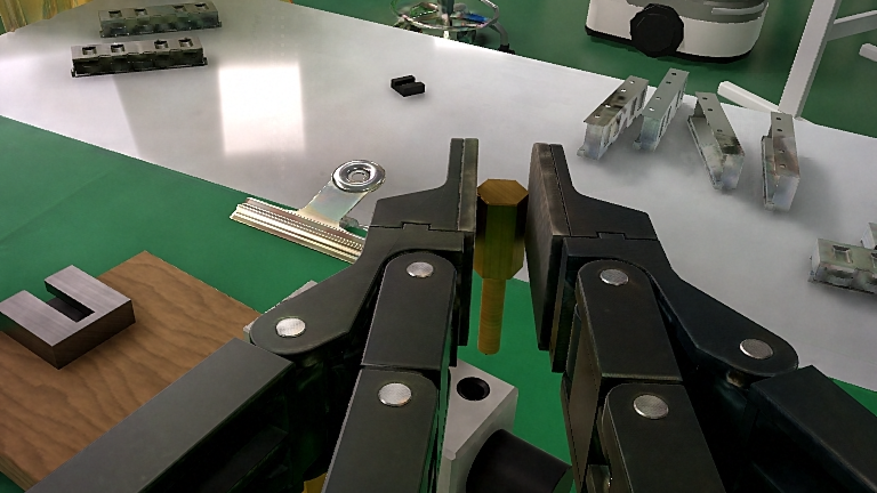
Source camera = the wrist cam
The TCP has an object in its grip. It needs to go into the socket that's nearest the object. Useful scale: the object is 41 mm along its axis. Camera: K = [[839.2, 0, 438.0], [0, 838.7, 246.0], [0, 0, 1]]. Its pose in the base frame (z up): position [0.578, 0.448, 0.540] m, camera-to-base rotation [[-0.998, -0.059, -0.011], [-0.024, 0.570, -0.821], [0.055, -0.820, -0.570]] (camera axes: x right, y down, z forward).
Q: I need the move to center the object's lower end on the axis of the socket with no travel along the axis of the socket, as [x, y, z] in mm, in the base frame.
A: [2.2, -2.7, 0.0]
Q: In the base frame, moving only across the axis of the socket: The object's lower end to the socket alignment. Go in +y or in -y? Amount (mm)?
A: 2.7 mm -y
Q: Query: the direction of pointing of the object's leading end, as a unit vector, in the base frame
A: [-0.02, 0.02, -1.00]
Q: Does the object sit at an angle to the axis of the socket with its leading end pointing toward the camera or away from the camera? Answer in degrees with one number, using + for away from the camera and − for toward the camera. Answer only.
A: -1
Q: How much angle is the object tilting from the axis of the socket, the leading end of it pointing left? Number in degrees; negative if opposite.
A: -1
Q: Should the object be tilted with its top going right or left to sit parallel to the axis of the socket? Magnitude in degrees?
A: 1 degree right
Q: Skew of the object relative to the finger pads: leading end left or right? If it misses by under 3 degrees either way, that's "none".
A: none
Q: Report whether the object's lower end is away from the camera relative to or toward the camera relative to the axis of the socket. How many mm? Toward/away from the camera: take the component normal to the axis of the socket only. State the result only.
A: 2.5 mm toward
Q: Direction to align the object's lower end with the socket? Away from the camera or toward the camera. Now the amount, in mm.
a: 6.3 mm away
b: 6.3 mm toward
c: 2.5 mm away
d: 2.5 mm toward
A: c
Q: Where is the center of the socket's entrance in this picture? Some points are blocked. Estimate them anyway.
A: (473, 388)
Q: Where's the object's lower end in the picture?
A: (488, 349)
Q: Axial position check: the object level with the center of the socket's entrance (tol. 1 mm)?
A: No
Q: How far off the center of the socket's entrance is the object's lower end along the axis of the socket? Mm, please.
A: 14.8 mm
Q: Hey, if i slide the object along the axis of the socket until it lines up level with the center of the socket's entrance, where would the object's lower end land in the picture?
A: (482, 397)
